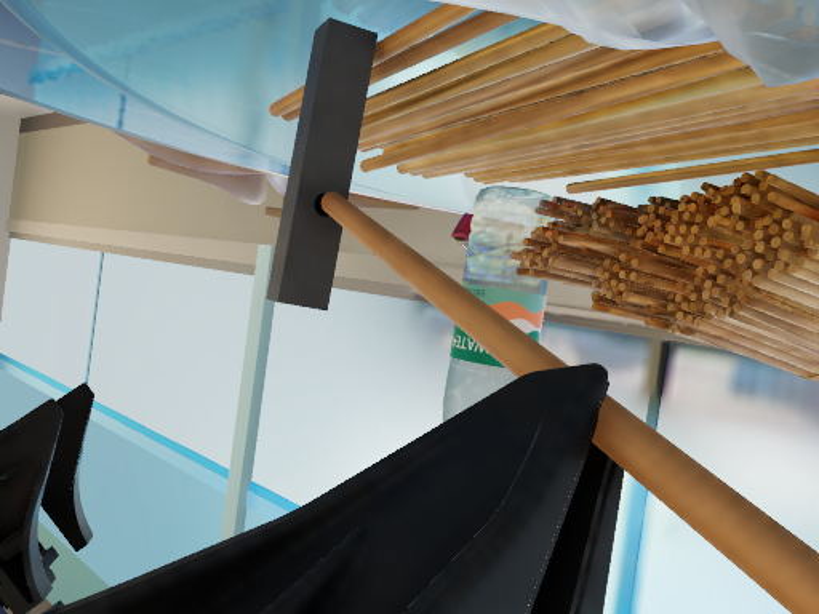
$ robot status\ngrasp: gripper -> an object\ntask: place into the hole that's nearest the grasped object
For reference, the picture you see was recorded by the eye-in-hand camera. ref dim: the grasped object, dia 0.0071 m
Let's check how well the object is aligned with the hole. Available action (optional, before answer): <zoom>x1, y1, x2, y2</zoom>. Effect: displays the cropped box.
<zoom>250, 110, 410, 270</zoom>
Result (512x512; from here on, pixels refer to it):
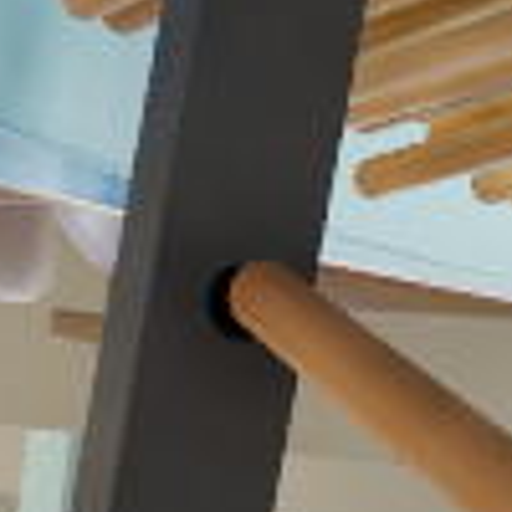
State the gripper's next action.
Swing the object's tail end 11.8 deg up in the image and 6.2 deg farther from the camera, pivoting on its leading end. Move the object 0.8 mm closer to the camera. Then guide it straight in.
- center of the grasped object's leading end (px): (263, 295)
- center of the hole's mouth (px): (244, 302)
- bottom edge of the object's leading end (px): (268, 330)
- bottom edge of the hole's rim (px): (251, 340)
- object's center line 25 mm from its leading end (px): (322, 342)
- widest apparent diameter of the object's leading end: 72 px
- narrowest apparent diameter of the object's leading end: 69 px
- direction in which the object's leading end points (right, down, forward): [-0.31, -0.30, 0.90]
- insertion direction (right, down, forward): [-0.38, -0.08, 0.92]
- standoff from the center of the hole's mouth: 4.1 mm
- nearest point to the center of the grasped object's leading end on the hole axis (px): (256, 300)
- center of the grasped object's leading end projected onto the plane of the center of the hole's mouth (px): (251, 297)
